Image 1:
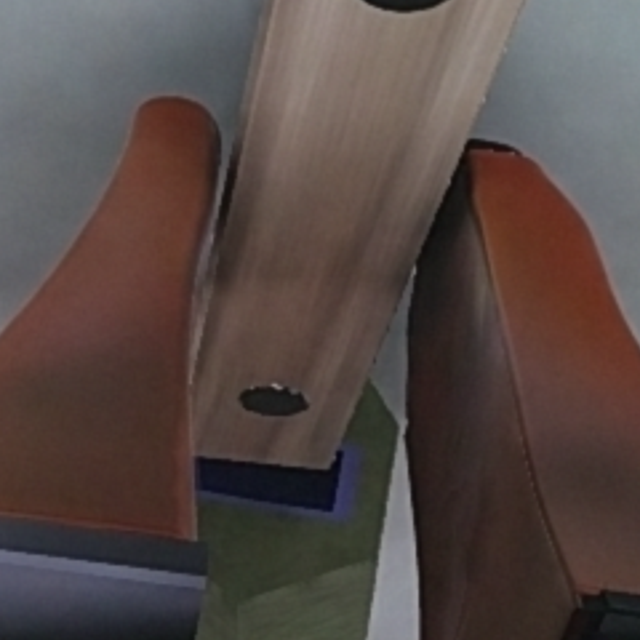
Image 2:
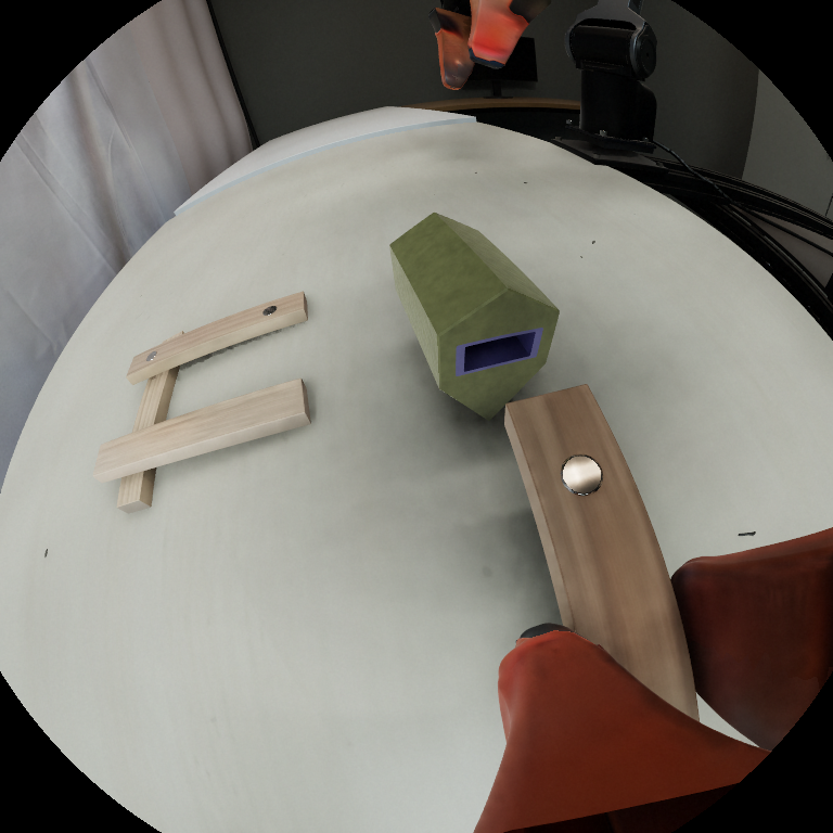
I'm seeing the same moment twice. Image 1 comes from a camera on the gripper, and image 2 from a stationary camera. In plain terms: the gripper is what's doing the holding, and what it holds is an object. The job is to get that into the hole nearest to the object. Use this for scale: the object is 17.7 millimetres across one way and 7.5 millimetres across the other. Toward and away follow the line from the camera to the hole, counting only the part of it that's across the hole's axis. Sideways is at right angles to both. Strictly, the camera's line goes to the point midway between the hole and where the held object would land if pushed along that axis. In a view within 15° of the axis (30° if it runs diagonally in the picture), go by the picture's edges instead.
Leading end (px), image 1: (253, 434)
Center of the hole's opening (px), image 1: (263, 469)
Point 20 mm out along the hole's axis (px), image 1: (263, 402)
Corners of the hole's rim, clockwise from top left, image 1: (195, 426), (343, 450), (332, 513), (182, 488)
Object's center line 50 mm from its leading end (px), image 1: (319, 221)
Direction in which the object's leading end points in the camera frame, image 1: [0.01, 0.41, 0.91]
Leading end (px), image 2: (545, 403)
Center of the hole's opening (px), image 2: (500, 351)
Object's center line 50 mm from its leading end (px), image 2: (630, 659)
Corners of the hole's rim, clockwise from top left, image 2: (465, 346), (535, 331), (530, 355), (463, 372)
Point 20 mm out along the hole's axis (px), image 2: (538, 414)
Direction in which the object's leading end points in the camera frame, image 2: [-0.15, -0.80, 0.58]
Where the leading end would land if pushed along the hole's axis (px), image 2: (503, 338)
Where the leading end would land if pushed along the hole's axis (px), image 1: (254, 500)
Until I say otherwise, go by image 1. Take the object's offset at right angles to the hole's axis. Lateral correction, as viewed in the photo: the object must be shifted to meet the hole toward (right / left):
Right
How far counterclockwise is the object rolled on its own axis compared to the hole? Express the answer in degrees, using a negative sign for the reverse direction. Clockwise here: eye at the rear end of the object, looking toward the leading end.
6
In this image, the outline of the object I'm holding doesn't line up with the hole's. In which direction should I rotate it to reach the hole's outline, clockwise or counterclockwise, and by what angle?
Clockwise, 6°.
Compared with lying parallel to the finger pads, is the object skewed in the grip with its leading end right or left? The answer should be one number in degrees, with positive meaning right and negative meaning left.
0
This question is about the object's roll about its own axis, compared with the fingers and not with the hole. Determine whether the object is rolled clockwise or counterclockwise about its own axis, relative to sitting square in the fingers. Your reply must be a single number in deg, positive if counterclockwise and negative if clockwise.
1
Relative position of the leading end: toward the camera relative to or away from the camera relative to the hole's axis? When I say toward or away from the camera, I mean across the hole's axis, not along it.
Toward
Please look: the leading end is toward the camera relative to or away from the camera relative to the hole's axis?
Toward
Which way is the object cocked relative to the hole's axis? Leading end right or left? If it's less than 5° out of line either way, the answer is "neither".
Left
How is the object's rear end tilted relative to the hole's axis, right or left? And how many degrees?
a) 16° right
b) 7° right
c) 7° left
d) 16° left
b
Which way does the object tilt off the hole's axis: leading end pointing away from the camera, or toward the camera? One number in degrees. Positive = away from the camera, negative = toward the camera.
1
